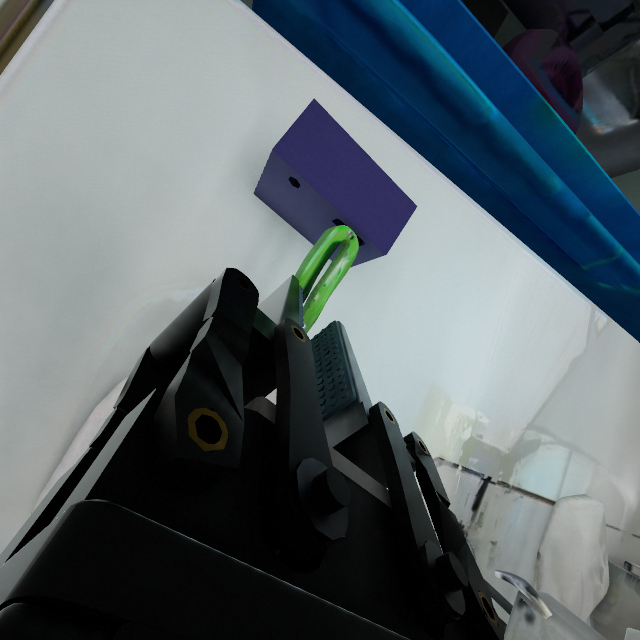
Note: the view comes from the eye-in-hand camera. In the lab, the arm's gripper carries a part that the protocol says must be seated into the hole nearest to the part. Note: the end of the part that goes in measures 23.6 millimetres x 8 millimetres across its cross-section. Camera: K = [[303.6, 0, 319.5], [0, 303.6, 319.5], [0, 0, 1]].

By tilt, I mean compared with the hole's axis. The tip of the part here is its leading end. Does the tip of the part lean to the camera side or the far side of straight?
It leans to the far side, by 3°.
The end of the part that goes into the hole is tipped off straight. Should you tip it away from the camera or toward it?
toward
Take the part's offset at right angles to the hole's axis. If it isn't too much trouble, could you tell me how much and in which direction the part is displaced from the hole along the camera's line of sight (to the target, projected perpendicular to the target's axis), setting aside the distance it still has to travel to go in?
12.7 mm toward the camera
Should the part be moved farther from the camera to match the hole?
Yes
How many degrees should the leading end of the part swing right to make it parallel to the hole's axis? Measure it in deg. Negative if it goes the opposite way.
1
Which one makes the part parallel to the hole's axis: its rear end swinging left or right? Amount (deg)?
left, 1 degree
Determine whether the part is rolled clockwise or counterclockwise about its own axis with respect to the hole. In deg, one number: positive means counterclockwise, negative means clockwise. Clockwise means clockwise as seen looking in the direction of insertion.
-14
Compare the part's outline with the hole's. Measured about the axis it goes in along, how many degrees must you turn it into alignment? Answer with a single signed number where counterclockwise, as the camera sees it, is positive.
+14 degrees
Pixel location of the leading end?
[349, 231]
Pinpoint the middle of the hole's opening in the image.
[349, 232]
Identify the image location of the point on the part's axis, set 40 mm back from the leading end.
[313, 286]
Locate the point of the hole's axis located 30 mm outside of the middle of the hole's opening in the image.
[323, 270]
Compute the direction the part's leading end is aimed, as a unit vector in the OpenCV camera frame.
[0.51, -0.82, 0.27]
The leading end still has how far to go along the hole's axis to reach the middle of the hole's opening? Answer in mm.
6.3 mm
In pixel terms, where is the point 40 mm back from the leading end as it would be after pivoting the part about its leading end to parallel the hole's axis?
[311, 286]
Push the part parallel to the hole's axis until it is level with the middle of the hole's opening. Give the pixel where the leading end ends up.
[355, 223]
